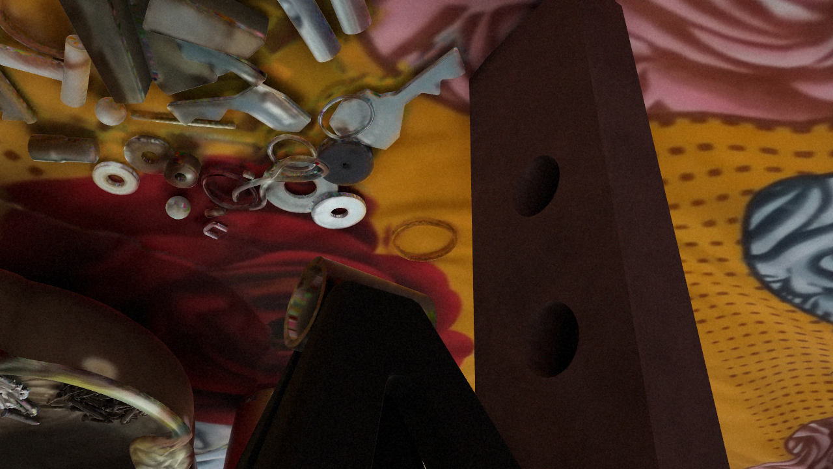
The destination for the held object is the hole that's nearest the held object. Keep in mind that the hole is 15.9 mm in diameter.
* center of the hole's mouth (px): (548, 338)
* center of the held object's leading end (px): (411, 335)
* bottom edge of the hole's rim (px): (540, 376)
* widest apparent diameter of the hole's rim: 77 px
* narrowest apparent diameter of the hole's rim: 55 px
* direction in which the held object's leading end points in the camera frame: [0.82, 0.35, 0.45]
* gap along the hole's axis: 34.0 mm
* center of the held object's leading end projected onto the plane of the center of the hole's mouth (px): (553, 370)
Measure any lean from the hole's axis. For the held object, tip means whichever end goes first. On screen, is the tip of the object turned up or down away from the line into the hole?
down
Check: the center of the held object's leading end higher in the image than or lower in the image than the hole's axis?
lower
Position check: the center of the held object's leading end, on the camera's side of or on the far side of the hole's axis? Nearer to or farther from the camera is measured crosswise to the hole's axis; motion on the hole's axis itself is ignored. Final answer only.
camera's side
